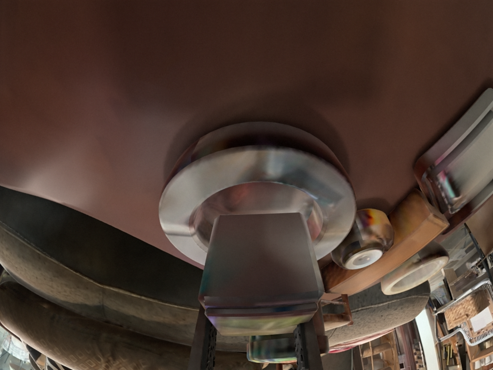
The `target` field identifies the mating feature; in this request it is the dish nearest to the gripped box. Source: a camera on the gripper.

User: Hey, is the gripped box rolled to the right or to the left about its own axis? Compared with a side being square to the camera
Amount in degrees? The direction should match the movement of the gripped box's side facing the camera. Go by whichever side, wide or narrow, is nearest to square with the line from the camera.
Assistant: Right, 1 degree
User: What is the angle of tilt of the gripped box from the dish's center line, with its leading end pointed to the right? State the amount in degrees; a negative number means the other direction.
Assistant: -1
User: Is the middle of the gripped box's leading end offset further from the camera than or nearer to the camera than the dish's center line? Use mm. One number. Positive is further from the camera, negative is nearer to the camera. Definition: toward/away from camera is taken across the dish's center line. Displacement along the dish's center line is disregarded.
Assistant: -8.1
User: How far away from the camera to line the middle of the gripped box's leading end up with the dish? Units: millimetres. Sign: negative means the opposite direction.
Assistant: 8.1
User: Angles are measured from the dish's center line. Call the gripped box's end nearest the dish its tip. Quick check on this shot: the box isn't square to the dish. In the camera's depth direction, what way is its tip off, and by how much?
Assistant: Away from the camera, 2°
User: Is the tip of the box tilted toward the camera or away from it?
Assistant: away
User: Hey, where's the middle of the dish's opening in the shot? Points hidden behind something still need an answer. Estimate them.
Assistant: (258, 234)
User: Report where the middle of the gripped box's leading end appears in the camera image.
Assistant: (258, 241)
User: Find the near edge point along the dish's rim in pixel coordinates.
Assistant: (256, 181)
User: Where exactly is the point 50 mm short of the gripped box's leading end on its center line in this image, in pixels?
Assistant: (262, 308)
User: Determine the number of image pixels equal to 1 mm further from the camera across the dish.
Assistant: 0.7
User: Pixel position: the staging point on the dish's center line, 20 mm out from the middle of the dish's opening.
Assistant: (259, 256)
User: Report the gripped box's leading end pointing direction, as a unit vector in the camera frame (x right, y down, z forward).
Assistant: [-0.01, -0.64, 0.77]
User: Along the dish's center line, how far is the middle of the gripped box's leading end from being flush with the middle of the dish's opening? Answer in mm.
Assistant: 11.6 mm
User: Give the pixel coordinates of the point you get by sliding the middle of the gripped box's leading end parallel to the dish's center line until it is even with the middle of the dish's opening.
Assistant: (258, 228)
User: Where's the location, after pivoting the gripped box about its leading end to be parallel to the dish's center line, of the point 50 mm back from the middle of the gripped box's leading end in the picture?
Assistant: (260, 309)
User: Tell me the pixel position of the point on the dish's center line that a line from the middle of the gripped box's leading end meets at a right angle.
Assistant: (259, 247)
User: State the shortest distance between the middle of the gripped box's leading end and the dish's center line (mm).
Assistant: 8.1 mm
